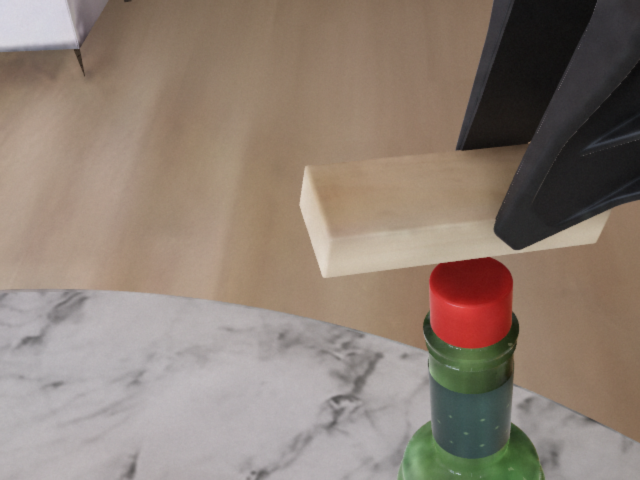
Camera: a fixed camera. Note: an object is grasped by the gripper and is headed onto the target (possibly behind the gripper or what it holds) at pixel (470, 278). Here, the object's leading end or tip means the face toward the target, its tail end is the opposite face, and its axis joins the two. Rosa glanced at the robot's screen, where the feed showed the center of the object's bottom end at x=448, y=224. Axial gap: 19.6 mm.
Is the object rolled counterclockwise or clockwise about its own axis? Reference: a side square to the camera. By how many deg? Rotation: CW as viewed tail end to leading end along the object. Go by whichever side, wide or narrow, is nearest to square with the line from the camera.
counterclockwise, 32°
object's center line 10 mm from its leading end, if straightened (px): x=448, y=193

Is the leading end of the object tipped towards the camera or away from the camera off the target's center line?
away

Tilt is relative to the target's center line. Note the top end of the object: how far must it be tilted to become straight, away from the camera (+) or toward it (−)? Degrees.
10°

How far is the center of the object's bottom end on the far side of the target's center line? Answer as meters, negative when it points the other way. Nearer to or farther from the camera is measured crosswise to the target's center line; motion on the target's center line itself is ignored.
-0.001

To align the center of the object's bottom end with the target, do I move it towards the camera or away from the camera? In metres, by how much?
away, 0.001 m

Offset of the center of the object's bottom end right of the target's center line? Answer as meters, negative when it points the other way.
-0.006
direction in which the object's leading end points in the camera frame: [-0.11, 0.65, 0.75]
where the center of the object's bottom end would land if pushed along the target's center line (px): x=449, y=281
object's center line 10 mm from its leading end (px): x=457, y=198
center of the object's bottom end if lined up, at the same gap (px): x=470, y=221
